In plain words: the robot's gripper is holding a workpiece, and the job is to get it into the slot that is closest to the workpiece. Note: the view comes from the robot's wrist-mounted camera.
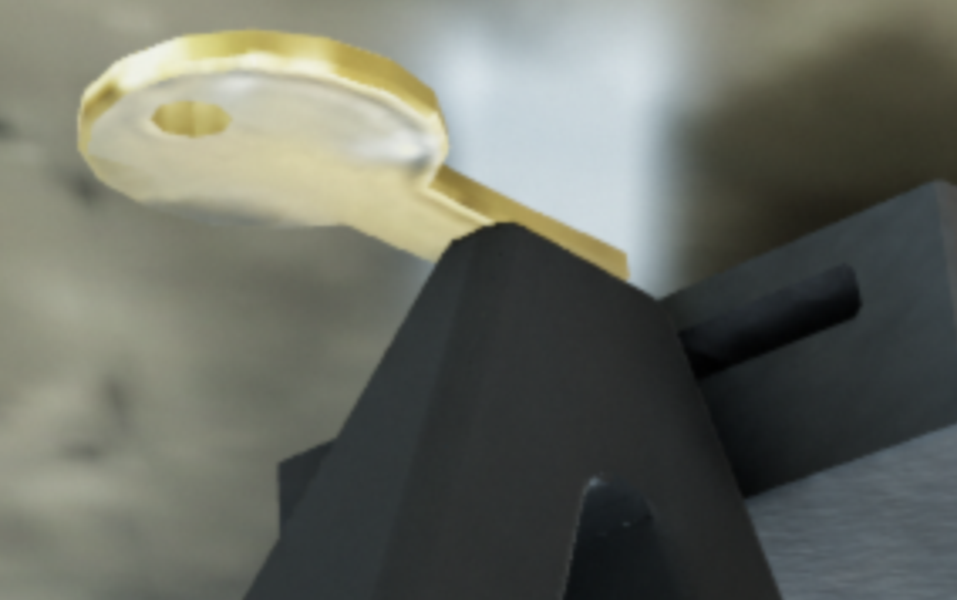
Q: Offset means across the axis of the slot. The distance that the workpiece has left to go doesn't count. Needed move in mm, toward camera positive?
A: 8.5 mm

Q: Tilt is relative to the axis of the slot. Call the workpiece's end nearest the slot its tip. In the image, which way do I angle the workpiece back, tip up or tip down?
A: Tip up
